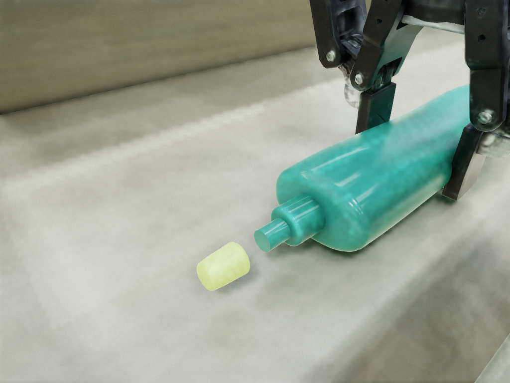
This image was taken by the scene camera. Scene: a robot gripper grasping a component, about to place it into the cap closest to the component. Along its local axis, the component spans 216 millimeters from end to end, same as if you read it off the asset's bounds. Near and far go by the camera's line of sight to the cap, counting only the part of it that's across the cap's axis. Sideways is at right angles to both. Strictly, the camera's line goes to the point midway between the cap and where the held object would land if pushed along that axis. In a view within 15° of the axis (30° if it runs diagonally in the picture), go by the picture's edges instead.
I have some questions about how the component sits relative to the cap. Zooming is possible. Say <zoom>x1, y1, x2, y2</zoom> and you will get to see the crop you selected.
<zoom>200, 180, 320, 300</zoom>
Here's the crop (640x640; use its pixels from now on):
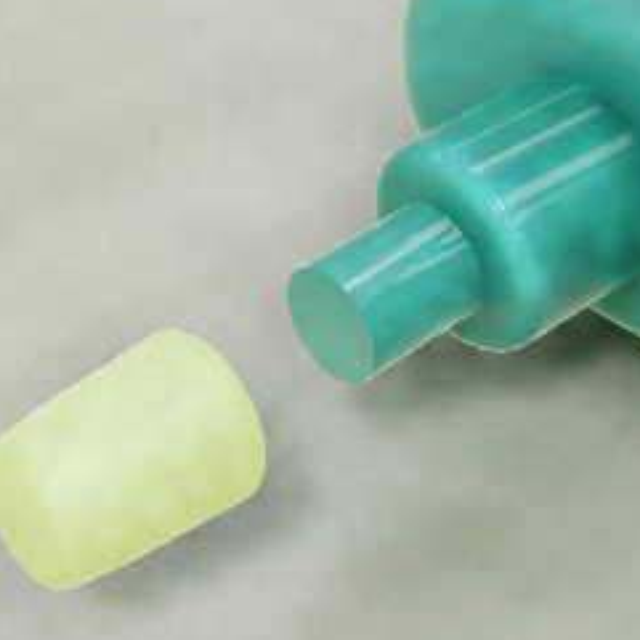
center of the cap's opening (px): [211, 408]
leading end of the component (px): [329, 325]
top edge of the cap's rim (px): [174, 342]
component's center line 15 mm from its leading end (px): [487, 230]
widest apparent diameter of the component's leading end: 130 px
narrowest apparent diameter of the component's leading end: 65 px
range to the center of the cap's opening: 13.0 cm
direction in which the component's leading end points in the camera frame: [-0.75, 0.37, -0.54]
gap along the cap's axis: 9.8 mm
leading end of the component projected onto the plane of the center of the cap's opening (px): [214, 391]
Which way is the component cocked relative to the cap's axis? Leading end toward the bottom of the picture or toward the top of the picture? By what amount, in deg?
down, 1 degree
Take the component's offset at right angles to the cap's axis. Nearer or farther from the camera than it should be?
nearer
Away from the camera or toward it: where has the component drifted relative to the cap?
Toward it
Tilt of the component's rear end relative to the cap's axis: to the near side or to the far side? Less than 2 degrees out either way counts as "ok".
ok
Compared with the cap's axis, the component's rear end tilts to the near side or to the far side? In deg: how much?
near side, 1 degree
